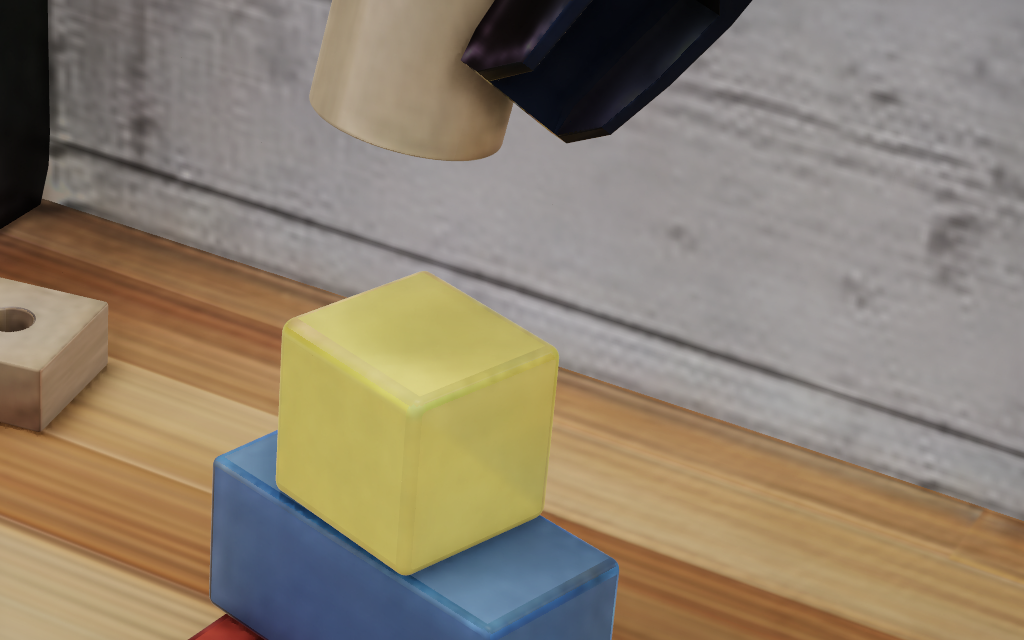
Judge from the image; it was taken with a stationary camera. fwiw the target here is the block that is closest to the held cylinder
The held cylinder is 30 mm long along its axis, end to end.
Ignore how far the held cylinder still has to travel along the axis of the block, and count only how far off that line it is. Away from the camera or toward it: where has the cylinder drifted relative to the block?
Away from it
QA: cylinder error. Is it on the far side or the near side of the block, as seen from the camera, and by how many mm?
Far side, 6.5 mm
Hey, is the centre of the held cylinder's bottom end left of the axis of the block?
Yes
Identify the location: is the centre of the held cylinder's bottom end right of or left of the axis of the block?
Left
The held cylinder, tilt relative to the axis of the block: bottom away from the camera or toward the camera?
Toward
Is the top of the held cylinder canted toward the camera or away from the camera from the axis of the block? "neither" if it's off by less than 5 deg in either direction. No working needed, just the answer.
Away
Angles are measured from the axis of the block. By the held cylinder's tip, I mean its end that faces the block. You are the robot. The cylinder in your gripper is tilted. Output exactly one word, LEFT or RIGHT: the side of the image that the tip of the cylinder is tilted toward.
LEFT
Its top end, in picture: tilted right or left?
right
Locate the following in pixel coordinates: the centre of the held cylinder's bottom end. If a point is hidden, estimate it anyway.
[405, 121]
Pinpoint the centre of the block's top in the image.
[421, 332]
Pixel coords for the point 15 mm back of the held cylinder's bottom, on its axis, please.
[430, 23]
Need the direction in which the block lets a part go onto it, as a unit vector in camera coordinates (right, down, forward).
[-0.08, 0.87, 0.49]
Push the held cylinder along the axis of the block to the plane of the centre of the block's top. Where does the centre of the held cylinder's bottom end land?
[393, 308]
